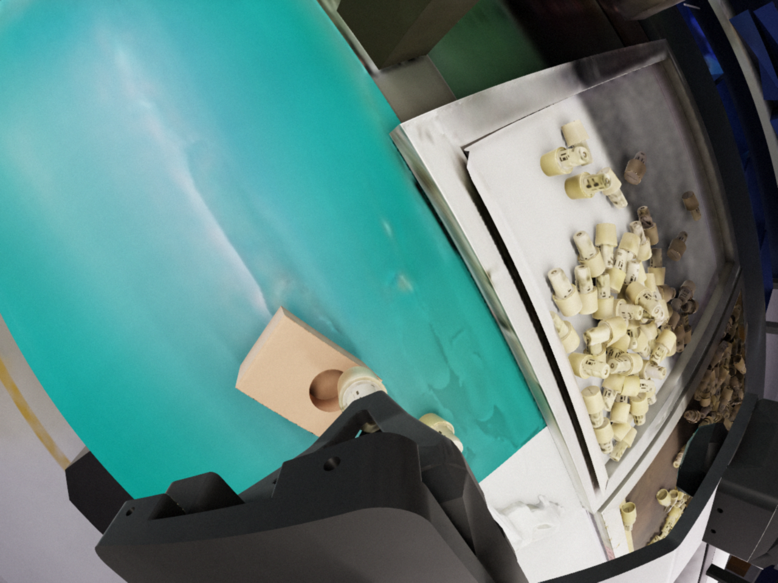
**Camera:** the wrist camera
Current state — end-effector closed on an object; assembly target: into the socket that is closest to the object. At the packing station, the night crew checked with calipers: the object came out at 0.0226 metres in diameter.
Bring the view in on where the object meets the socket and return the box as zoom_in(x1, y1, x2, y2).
zoom_in(260, 320, 400, 460)
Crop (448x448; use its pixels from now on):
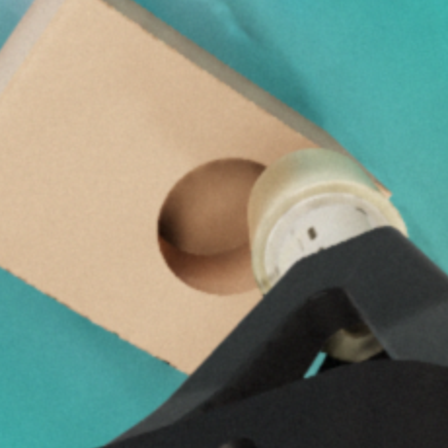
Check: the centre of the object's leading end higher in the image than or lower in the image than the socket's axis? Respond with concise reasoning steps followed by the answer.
Leading end at (310, 208), socket at (229, 228)
Gap along the axis ≈ 10.5 mm
Pushed straight in, it lands at (295, 188)
Its miss has a component of 33.7 px toward the top of the picture
Scale that way ≈ 5.77 px/mm
Offset = 33.7 / 5.77 = 5.8 mm
Final answer: Higher
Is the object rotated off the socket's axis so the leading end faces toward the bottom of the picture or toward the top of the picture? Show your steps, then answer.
Leading end at (310, 208)
10 mm back along its center line: (320, 231)
If it were straight, that would be at (327, 228)
The difference has a component of 2.3 px toward the bottom of the picture
At about 6.33 px/mm, that's 2.3 / 6.33 = 0.4 mm
Its tail end leans asin(0.4 / 10) = 2° that way, so its leading end points toward the top of the picture
Final answer: Up
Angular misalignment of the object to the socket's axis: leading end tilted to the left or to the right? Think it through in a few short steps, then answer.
Leading end at (310, 208)
10 mm back along its center line: (320, 231)
If it were straight, that would be at (327, 228)
The difference has a component of 6.5 px to the left
At about 6.6 px/mm, that's 6.5 / 6.6 = 1.0 mm
Its tail end leans asin(1.0 / 10) = 6° that way, so its leading end points to the right
Final answer: Right
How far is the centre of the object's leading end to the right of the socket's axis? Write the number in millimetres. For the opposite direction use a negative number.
11.2
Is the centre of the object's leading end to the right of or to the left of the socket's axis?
Right
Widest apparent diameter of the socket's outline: 145 px
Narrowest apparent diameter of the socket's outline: 134 px
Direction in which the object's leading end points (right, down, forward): [-0.23, -0.11, 0.97]
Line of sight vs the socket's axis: 22°
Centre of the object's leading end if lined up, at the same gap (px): (241, 249)
